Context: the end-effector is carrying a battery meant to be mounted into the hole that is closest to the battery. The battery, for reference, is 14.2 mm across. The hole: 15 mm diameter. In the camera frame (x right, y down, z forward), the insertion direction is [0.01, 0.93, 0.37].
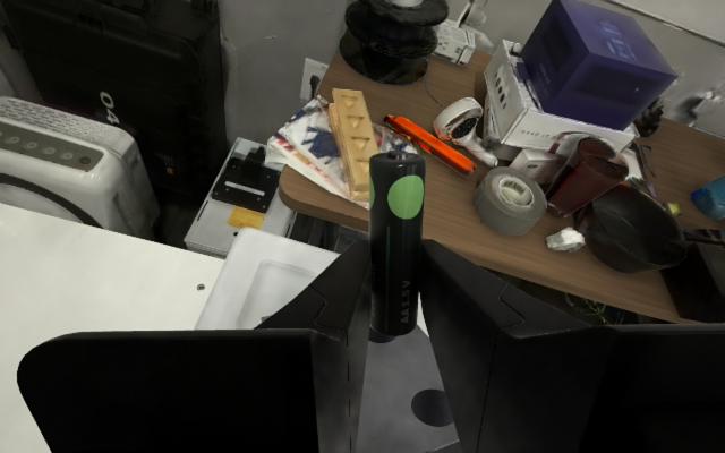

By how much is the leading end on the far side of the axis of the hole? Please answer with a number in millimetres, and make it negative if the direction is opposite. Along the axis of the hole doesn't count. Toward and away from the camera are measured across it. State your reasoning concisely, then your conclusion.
Leading end at [392, 322], hole at [434, 406]
Gap along the axis ≈ 30.4 mm
Pushed straight in, it lands at [391, 400]
Its miss has a component of 1.0 px to the far side
Scale that way ≈ 2.45 px/mm
Offset = 1.0 / 2.45 = 0.4 mm
So: +0.4
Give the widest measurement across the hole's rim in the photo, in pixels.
49
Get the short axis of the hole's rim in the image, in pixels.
36
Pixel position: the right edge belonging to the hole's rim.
[458, 409]
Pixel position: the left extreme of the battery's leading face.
[369, 320]
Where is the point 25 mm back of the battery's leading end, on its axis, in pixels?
[394, 246]
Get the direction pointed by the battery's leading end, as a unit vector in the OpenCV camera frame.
[0.01, 0.93, 0.37]
